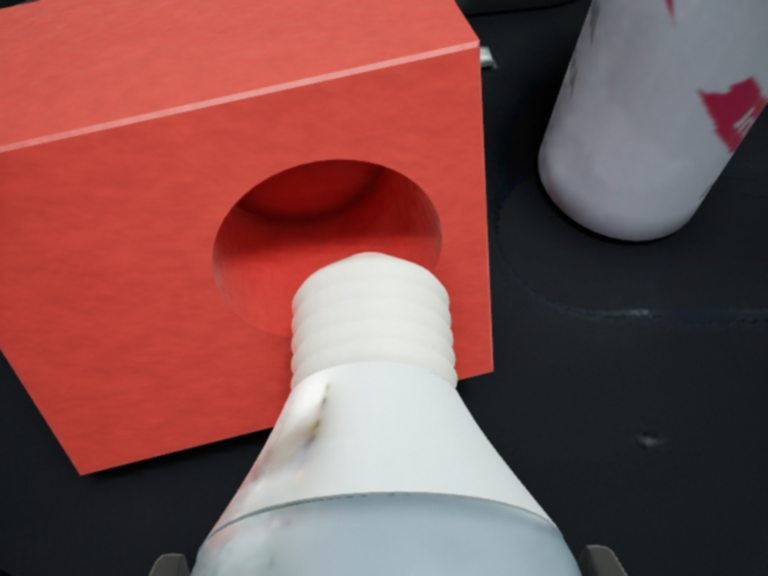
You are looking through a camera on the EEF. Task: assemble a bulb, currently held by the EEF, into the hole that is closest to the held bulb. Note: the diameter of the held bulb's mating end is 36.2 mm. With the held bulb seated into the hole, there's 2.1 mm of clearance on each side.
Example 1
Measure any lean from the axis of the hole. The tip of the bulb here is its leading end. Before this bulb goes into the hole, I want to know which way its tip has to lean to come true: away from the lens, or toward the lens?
Away from the lens

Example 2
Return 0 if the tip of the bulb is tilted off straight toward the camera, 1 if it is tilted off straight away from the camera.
0

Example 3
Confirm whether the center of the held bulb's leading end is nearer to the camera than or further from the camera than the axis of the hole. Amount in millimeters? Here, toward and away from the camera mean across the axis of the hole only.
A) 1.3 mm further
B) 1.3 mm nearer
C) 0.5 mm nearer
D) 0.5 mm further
A

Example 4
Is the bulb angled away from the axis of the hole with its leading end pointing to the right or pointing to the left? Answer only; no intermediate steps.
Right

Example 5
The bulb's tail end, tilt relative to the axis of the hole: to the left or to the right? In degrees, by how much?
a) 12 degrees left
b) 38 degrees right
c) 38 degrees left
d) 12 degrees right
a

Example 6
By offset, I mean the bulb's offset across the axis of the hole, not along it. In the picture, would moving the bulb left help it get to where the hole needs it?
Yes

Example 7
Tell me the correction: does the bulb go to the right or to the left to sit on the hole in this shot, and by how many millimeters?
To the left, 5.9 millimeters

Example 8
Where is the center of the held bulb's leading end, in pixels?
(369, 269)

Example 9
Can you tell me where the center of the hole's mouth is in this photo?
(329, 257)

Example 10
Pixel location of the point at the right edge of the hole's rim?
(442, 224)

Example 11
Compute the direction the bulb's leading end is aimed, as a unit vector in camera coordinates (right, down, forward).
[-0.05, -0.83, 0.56]

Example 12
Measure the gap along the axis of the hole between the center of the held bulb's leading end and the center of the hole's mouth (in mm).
4.4 mm

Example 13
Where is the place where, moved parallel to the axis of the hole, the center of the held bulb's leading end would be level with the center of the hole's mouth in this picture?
(363, 253)

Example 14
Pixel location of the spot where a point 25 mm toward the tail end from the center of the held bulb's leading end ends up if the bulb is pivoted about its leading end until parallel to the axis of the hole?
(403, 378)
